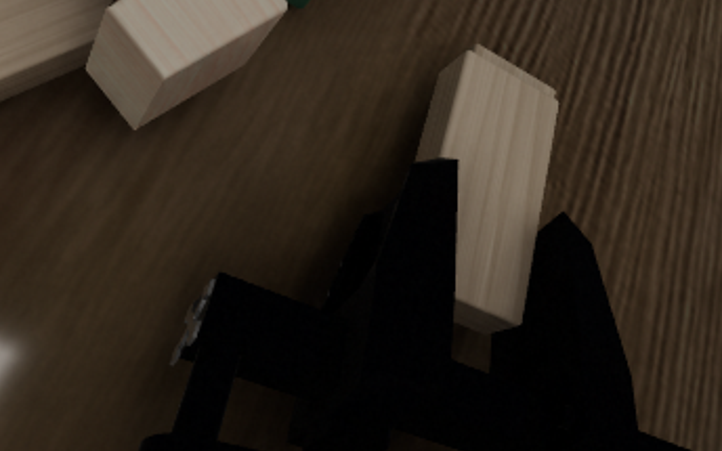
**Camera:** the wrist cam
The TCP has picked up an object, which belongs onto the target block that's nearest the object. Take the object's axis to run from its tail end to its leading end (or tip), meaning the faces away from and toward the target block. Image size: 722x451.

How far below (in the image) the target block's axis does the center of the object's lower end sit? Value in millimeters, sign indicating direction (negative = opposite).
5.0

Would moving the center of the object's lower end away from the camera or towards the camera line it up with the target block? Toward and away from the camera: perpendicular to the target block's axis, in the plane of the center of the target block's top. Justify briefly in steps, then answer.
Leading end at [460, 196], target block at [495, 156]
Gap along the axis ≈ 4.6 mm
Pushed straight on, it lands at [450, 201]
Its miss has a component of 60.8 px towards the camera
Scale that way ≈ 3.28 px/mm
Offset = 60.8 / 3.28 = 18.5 mm
=> away

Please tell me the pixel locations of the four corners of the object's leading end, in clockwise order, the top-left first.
[438, 71], [527, 120], [485, 336], [376, 292]

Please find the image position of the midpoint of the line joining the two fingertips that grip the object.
[478, 216]

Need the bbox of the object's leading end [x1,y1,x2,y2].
[376, 71, 527, 336]

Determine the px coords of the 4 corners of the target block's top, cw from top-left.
[477, 39], [559, 88], [516, 284], [418, 238]

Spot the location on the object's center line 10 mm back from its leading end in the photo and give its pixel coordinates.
[484, 183]

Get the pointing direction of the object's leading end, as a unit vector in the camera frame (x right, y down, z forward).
[-0.54, 0.35, 0.77]
